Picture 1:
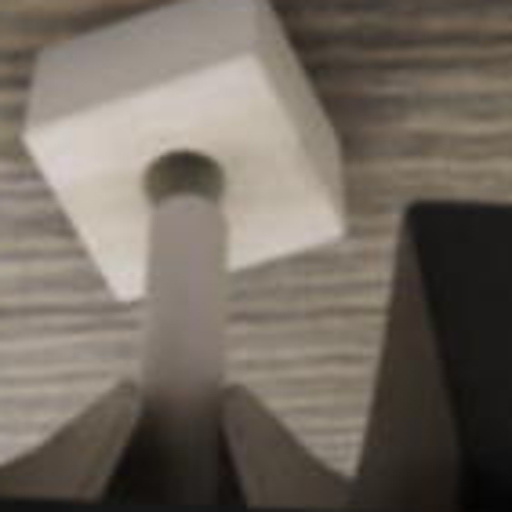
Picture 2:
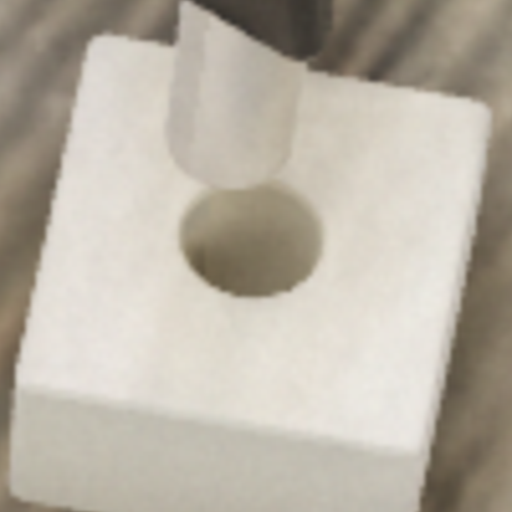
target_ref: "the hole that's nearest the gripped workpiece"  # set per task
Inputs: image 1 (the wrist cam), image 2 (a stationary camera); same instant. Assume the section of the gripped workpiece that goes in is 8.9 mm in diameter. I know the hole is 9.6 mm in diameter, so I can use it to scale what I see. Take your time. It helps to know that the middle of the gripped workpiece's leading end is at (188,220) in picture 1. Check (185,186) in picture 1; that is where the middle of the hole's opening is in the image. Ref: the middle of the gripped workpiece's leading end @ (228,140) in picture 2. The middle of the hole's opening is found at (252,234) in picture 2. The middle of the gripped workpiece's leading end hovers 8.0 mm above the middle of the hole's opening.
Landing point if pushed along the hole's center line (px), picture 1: (191,166)
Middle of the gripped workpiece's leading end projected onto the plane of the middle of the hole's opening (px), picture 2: (222,207)

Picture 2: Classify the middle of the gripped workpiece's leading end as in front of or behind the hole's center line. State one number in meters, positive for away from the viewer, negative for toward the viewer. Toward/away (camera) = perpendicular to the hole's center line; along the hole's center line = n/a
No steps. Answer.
0.0020
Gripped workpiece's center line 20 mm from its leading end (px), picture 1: (181,383)

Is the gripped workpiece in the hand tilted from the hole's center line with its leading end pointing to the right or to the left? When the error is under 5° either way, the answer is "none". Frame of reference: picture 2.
none
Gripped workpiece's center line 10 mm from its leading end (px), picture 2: (239,56)

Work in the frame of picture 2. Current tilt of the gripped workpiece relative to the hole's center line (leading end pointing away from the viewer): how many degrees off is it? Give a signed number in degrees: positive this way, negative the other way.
1
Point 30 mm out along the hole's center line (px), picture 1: (173,421)
